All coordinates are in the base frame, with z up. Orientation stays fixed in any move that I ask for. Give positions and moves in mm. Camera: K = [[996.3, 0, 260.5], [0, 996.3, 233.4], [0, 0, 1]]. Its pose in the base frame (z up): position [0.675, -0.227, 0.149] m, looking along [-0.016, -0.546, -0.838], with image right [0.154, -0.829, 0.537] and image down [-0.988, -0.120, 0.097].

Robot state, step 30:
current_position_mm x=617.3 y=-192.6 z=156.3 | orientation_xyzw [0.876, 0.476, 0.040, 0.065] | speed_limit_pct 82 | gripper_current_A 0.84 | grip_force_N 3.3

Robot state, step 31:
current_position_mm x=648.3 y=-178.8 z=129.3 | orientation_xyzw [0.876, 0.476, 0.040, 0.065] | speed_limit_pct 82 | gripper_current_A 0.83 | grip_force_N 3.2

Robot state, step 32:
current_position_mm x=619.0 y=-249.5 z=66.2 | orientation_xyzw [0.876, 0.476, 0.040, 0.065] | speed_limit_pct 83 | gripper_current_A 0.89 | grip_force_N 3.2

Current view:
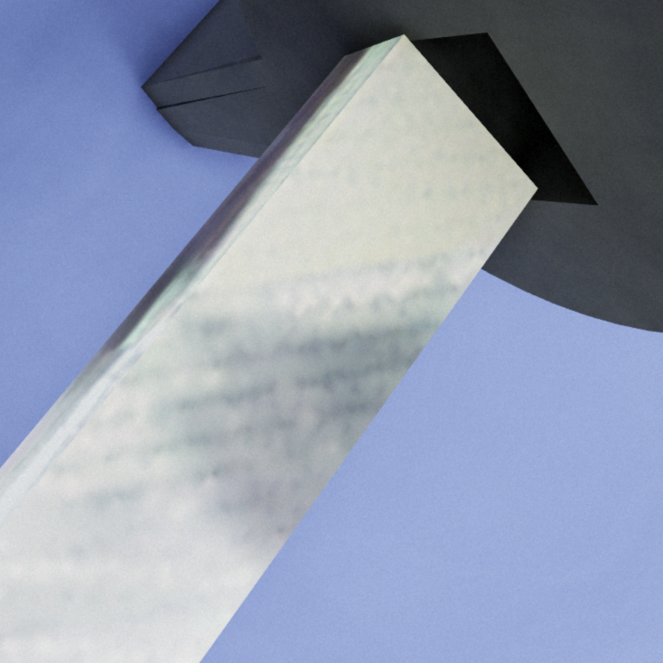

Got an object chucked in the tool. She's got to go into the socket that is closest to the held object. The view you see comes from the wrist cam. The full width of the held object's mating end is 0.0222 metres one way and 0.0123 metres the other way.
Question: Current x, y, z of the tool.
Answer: x=619.0 y=-249.5 z=66.2
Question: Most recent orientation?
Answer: [0.876, 0.476, 0.040, 0.065]
